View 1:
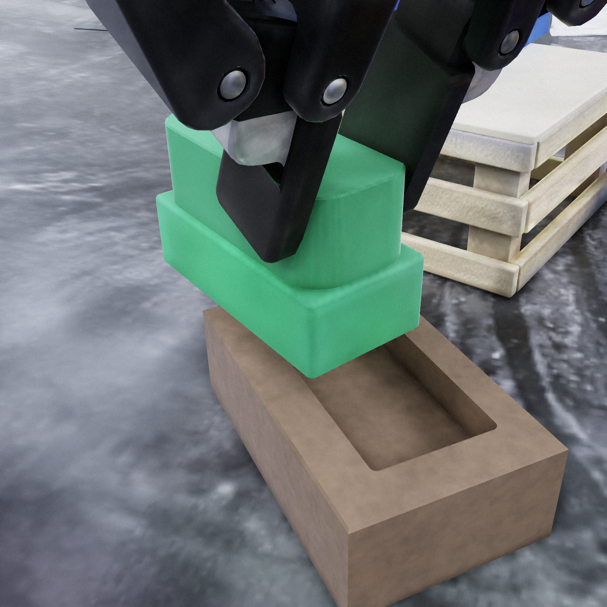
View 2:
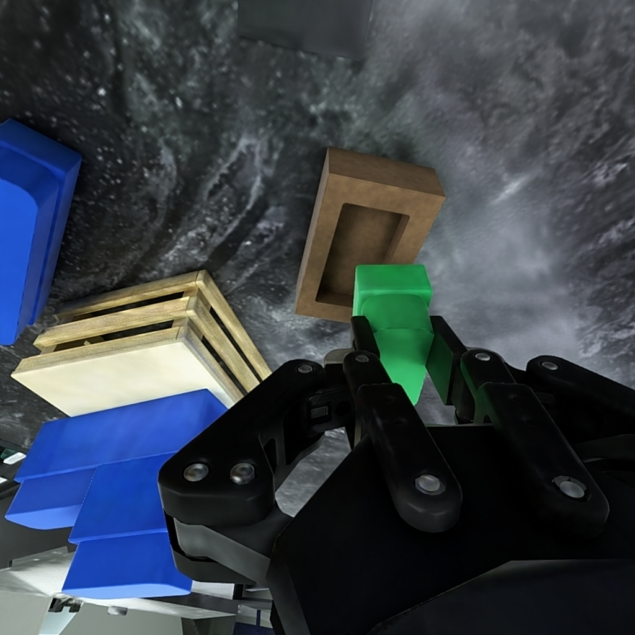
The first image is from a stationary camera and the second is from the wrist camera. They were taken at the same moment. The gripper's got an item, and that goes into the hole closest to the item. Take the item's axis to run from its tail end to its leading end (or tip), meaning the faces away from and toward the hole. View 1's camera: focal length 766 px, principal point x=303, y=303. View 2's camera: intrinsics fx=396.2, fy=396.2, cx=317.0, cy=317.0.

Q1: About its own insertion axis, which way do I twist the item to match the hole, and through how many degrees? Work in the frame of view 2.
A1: Clockwise, through 13 degrees.
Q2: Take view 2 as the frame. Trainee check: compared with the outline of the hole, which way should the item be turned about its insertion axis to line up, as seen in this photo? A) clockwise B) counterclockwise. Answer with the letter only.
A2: A
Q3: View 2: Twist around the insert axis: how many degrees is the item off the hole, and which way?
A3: 13°, counterclockwise
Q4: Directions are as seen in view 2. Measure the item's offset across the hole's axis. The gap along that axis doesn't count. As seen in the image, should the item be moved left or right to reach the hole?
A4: Left
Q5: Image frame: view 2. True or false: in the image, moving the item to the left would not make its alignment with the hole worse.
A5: True
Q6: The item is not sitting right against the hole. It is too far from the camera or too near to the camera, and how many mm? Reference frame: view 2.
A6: Too far from the camera, by 19 mm.
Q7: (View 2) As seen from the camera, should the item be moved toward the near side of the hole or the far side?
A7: near
